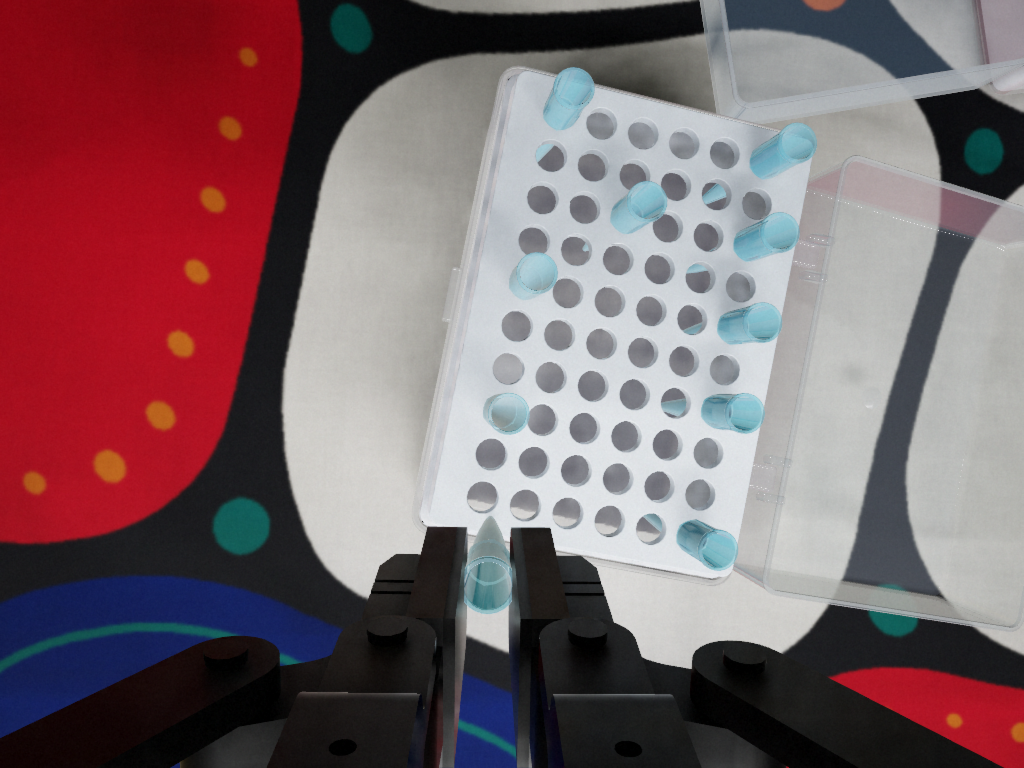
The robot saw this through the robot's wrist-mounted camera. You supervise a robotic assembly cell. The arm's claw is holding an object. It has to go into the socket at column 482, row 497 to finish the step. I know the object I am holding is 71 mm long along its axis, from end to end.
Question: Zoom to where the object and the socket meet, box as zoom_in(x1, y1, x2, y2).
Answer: zoom_in(420, 460, 560, 600)
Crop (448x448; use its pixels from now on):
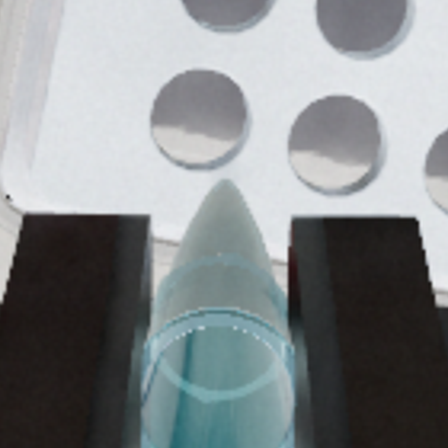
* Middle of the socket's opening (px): (201, 119)
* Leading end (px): (225, 187)
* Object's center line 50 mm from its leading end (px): (220, 319)
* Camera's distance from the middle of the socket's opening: 21.8 cm
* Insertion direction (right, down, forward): [-0.12, 0.00, 0.99]
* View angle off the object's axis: 9 degrees
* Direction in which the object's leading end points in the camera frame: [-0.02, 0.00, 1.00]
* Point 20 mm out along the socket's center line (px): (226, 155)
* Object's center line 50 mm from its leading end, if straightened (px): (306, 315)
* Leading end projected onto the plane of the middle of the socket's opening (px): (224, 187)

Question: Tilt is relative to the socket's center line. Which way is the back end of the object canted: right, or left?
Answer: It's canted left.

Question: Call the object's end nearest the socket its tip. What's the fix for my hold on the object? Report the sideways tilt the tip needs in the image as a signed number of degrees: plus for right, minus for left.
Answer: -6°

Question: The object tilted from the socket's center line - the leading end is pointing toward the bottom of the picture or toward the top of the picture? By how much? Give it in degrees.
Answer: 0 degrees

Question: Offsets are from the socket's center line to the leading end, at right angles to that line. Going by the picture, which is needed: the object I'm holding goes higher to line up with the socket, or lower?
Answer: higher

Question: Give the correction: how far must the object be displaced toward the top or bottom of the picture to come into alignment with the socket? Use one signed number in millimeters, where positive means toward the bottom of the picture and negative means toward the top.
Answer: -5.2 mm
